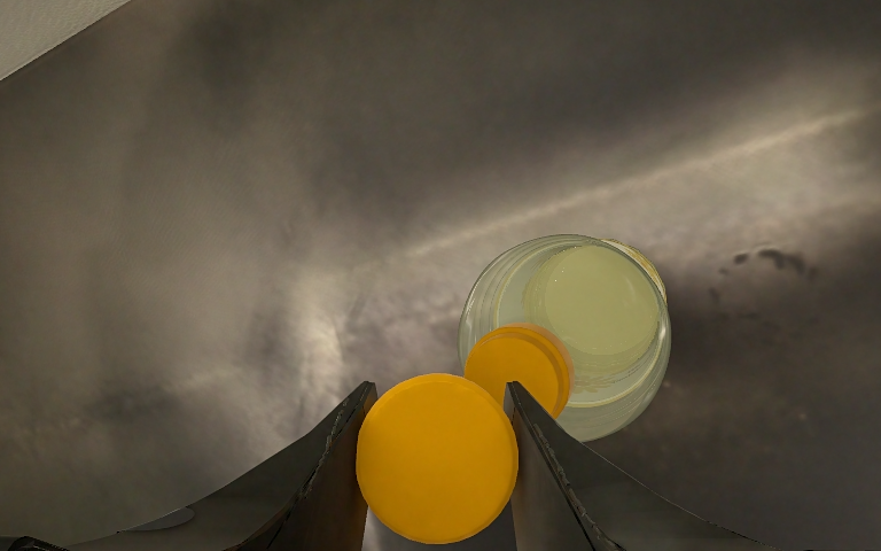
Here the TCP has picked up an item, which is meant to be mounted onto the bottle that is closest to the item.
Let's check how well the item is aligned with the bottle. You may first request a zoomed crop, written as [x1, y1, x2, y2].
[290, 241, 600, 551]
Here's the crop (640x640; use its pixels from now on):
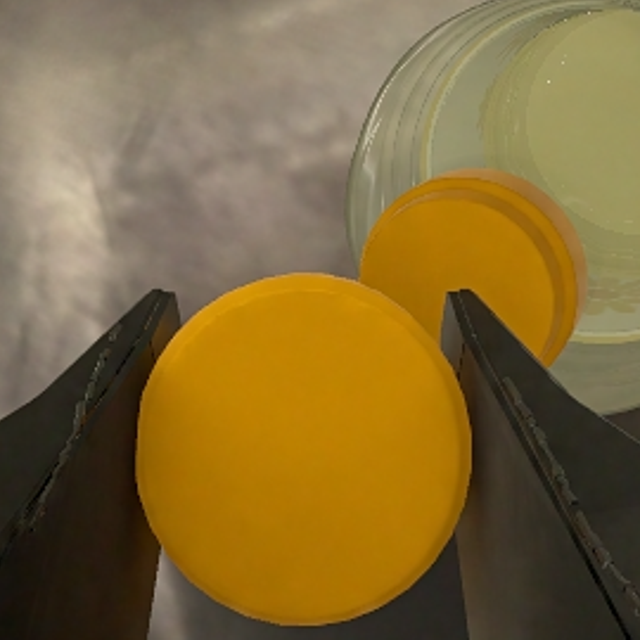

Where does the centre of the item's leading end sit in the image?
[306, 426]

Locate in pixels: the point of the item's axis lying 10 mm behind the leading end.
[303, 441]

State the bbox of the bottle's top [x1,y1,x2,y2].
[356, 199, 554, 397]

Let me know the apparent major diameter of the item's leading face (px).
314 px

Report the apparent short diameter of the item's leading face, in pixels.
301 px

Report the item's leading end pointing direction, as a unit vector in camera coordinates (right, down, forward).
[0.03, 0.15, 0.99]

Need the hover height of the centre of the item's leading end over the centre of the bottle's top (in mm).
36.1 mm

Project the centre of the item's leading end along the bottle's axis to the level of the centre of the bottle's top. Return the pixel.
[400, 340]

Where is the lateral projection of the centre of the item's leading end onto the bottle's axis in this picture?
[371, 375]

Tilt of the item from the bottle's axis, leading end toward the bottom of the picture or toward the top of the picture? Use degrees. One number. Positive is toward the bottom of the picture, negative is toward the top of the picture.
11.6

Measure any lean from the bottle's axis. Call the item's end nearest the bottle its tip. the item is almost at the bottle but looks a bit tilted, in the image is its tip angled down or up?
its tip is angled down.

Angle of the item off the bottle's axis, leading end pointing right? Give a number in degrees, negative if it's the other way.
-18.4

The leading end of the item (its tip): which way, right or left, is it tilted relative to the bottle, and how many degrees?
Left, 18.4°

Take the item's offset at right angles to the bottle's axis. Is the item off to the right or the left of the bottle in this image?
The left

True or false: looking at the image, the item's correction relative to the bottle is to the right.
True

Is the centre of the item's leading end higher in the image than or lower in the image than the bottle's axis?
Lower

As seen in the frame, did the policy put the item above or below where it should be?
Below
